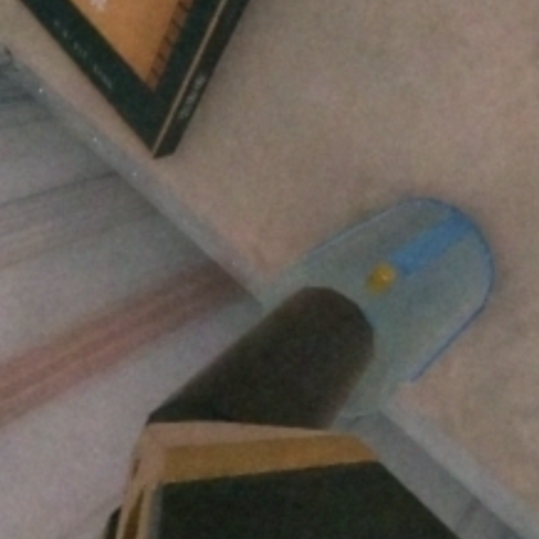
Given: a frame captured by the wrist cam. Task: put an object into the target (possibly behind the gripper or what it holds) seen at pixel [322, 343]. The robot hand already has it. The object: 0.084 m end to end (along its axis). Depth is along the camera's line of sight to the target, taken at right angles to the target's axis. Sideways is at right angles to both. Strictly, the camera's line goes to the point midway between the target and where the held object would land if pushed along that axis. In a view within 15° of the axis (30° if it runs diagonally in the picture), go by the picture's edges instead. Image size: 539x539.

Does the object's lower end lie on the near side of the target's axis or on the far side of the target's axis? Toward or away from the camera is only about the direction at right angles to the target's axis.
near side
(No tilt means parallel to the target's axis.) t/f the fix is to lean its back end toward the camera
false
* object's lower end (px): [322, 337]
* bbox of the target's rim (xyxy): [267, 274, 386, 411]
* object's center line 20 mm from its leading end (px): [296, 367]
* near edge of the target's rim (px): [367, 309]
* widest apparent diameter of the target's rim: 149 px
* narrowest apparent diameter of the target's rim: 102 px
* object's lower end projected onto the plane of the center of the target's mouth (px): [332, 330]
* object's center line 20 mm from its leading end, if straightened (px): [281, 369]
